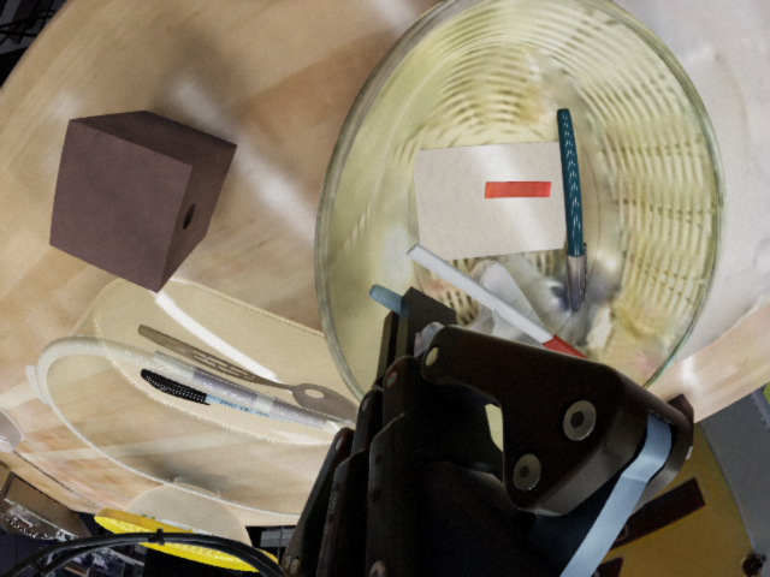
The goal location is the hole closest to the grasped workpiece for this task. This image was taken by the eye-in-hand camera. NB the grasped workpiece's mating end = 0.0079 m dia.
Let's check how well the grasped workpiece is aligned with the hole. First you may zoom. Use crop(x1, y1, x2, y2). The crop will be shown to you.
crop(140, 80, 490, 430)
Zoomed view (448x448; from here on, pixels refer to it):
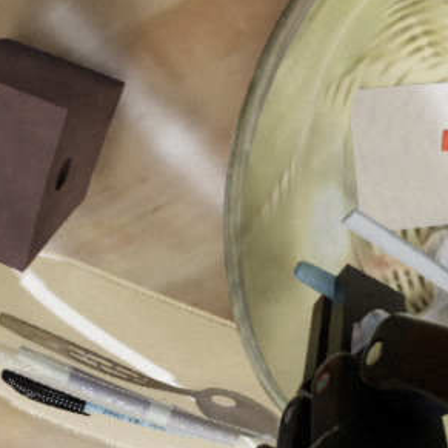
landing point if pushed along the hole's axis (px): (61, 173)
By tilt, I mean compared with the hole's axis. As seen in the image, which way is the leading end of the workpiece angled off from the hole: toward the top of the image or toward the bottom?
top
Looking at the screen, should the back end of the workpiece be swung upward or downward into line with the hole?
upward
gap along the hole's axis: 72.8 mm
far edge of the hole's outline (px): (67, 175)
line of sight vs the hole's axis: 77°
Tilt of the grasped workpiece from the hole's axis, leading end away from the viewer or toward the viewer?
away
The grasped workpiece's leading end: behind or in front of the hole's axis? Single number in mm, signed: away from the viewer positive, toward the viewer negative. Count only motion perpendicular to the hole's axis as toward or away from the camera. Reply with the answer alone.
-3.0
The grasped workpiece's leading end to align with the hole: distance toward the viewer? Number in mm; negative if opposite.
-3.0
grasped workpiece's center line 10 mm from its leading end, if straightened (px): (325, 279)
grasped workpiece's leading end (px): (296, 267)
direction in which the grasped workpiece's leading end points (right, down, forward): [-0.86, -0.47, -0.20]
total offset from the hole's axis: 3.0 mm
